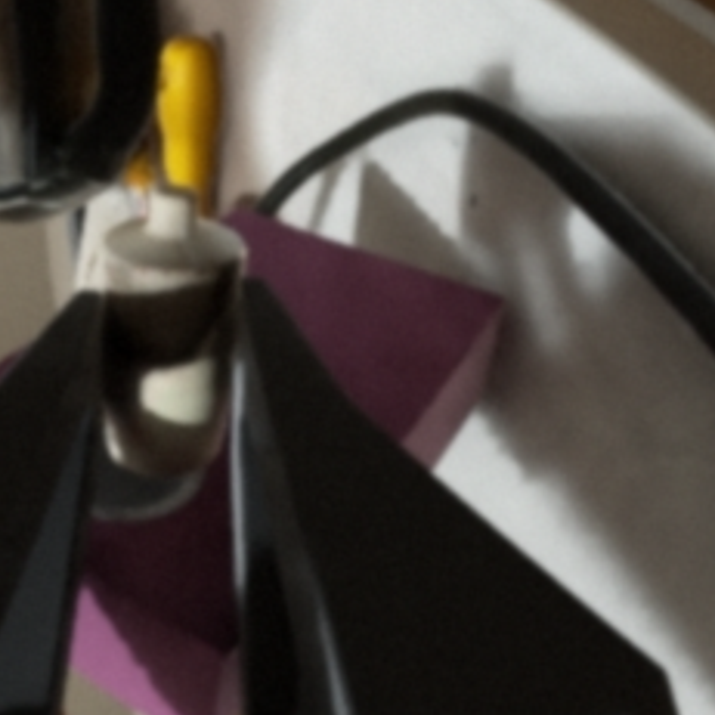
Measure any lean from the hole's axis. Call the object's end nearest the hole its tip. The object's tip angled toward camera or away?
toward
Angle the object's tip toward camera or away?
away
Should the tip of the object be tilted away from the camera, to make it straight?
Yes
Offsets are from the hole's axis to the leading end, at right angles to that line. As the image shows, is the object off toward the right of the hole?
Yes
